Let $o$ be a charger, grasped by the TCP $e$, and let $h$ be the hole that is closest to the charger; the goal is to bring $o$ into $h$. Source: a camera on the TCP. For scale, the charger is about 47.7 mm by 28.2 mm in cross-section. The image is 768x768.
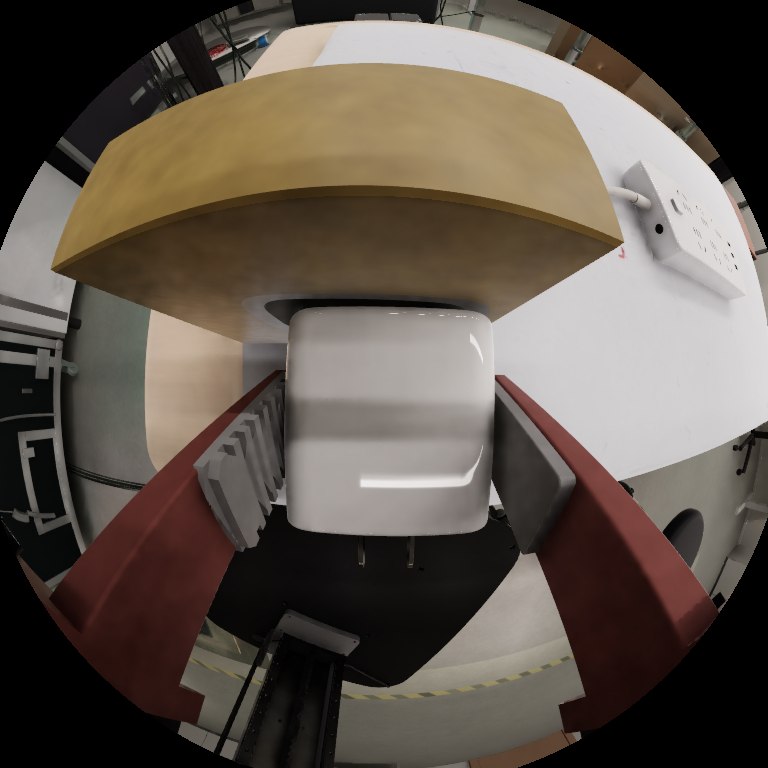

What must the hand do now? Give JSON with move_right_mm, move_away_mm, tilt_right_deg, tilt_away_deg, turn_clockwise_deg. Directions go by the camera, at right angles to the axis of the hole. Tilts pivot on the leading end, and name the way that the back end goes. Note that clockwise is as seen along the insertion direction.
{"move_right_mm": -6.8, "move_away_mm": 5.6, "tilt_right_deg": -1, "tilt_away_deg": 3, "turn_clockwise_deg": 2}
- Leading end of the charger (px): [390, 322]
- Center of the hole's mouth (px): [365, 317]
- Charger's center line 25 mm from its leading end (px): [389, 422]
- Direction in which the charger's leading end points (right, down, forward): [0.02, -1.00, 0.07]
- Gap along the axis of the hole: 2.4 mm
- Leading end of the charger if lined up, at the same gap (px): [364, 326]
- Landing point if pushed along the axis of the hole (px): [391, 313]
